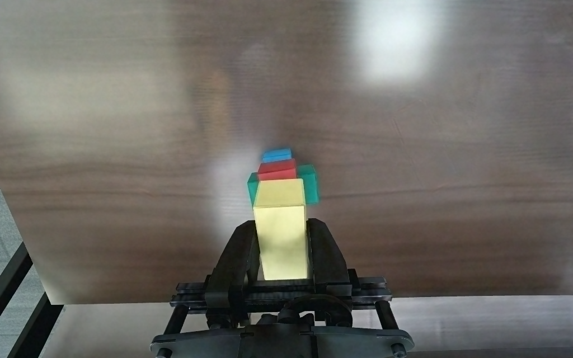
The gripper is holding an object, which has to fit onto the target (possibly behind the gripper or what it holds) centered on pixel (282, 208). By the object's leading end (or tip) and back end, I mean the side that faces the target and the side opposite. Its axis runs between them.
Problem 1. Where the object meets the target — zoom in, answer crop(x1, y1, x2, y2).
crop(210, 160, 350, 300)
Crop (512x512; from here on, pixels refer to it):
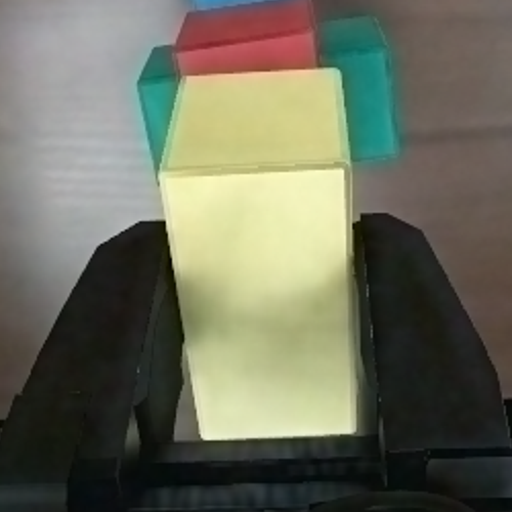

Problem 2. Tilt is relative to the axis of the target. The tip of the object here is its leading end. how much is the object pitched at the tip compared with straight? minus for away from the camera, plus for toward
+11.2°

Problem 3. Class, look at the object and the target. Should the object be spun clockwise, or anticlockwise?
anticlockwise

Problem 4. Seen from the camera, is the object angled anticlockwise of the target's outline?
No

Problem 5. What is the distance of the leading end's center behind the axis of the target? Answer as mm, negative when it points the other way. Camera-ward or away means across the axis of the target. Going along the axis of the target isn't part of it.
0.0

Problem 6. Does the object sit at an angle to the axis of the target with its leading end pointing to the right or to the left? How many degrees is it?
0.1° right
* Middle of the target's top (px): (266, 177)
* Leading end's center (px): (270, 208)
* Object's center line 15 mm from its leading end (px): (269, 262)
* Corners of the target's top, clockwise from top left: (168, 48), (317, 26), (355, 293), (222, 311)
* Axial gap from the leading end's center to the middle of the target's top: 13.5 mm
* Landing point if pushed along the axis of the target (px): (270, 177)
